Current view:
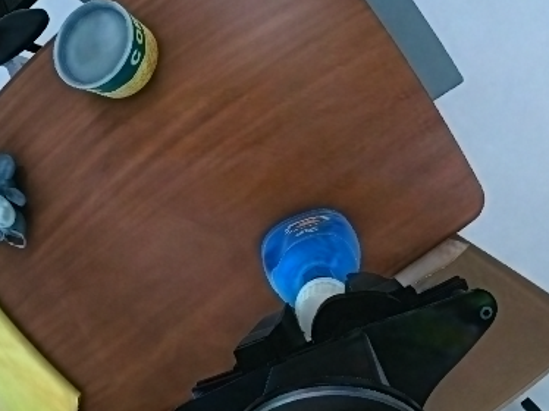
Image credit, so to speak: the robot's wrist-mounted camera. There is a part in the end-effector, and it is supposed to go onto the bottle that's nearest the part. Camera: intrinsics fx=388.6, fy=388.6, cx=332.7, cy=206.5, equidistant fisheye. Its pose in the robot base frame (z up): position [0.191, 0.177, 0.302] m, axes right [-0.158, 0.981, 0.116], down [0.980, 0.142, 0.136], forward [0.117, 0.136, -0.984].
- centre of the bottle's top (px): (321, 291)
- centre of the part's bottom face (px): (325, 305)
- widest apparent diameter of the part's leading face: 58 px
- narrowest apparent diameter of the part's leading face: 55 px
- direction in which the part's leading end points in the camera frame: [0.00, 0.06, 1.00]
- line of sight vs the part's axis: 11°
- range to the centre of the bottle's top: 20.1 cm
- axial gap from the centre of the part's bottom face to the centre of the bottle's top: 26 mm
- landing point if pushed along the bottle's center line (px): (320, 286)
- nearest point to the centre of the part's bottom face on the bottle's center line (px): (326, 310)

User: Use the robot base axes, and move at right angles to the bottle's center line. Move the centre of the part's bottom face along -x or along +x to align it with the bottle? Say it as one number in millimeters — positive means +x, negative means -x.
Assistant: 3

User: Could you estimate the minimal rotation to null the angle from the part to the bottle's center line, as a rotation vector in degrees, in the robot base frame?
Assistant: [-8, 10, 0]

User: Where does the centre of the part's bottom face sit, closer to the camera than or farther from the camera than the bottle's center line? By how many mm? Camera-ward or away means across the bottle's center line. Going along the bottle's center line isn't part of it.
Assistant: 3 mm closer

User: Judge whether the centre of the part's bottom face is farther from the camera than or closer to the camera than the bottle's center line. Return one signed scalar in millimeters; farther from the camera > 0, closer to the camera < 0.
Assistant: -3

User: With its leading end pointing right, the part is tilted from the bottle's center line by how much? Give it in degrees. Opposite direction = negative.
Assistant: 4

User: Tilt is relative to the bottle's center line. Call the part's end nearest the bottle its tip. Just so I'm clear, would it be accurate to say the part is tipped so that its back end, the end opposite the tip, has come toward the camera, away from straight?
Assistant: Yes

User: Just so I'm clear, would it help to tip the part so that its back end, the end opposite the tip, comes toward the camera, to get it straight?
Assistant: No

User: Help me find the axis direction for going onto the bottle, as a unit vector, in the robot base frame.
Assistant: [0.00, 0.00, -1.00]
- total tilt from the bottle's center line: 13°
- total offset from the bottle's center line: 3 mm
